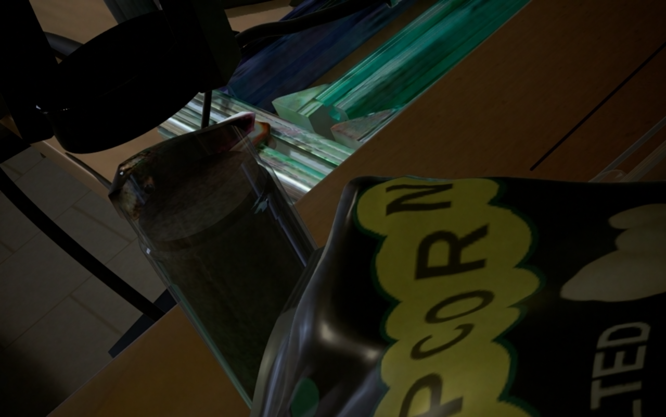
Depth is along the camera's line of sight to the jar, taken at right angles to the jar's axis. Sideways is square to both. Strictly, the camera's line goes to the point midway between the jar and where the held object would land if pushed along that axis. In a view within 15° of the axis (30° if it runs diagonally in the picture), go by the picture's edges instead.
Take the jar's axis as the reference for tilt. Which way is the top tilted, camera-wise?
Away from the camera.

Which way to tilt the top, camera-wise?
Toward the camera.

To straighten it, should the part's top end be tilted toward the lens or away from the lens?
Toward the lens, 2 degrees.

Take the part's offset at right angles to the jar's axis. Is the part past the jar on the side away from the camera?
No

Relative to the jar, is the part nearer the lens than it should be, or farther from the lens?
Nearer

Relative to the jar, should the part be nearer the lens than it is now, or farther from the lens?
Farther
